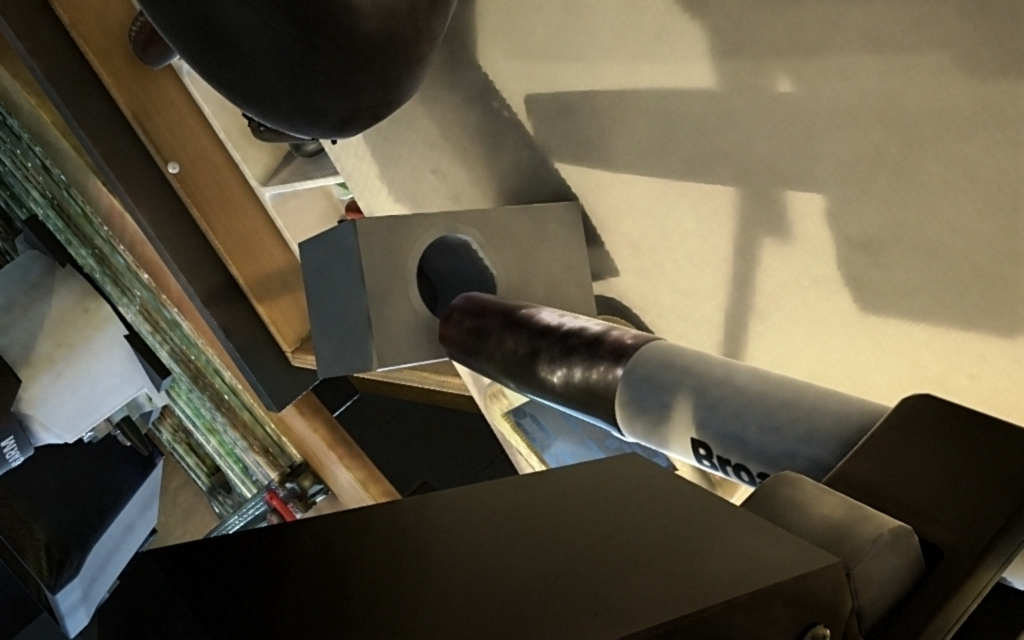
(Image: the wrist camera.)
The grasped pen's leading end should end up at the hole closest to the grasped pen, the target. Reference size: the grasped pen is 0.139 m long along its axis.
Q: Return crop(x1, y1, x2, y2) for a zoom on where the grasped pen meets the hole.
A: crop(370, 80, 810, 520)
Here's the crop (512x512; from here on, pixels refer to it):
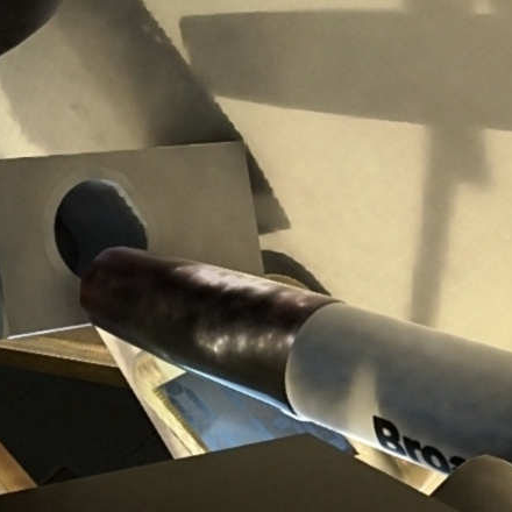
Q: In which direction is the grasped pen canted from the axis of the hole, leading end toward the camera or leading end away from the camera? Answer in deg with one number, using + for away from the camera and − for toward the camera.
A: -7
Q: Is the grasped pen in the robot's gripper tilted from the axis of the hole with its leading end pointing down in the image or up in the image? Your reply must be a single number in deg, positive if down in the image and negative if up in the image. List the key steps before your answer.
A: Leading end at (110, 287)
50 mm back along its center line: (316, 358)
If it were straight, that would be at (277, 256)
The difference has a component of 110.8 px down in the image
At about 6.73 px/mm, that's 110.8 / 6.73 = 16.5 mm
Its tail end leans asin(16.5 / 50) = 19° that way, so its leading end points up in the image
So: -19
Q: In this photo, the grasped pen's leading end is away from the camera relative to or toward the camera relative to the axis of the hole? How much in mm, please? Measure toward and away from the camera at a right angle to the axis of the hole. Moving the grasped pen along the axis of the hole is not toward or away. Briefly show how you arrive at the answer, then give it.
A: Leading end at (110, 287), hole at (102, 232)
Gap along the axis ≈ 6.8 mm
Pushed straight in, it lands at (93, 290)
Its miss has a component of 22.3 px toward the camera
Scale that way ≈ 4.66 px/mm
Offset = 22.3 / 4.66 = 4.8 mm
So: Toward, 4.8 mm
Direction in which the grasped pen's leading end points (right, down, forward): [-0.66, -0.21, 0.73]
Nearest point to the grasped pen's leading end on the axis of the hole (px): (120, 227)
